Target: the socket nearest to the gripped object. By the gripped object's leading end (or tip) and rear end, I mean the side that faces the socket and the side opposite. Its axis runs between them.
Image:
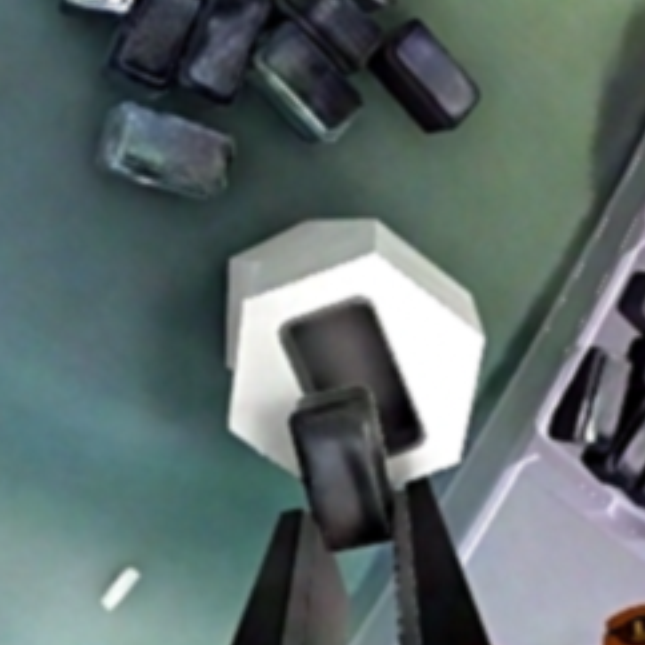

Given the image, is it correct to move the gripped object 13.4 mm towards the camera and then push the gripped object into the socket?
No. Tilt the gripped object's rear end 9° away from the camera, pivoting on its leading end. Turn it 8° counterclockwise, as seen from its rear end. Then make that move, and guide it straight in.
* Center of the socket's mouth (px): [353, 386]
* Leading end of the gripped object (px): [347, 459]
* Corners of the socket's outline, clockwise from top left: [279, 330], [367, 298], [425, 439], [340, 468]
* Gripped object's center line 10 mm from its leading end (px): [344, 475]
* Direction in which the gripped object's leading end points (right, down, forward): [0.02, -0.02, 1.00]
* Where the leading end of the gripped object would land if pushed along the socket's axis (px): [347, 452]
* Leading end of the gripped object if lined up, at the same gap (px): [352, 392]
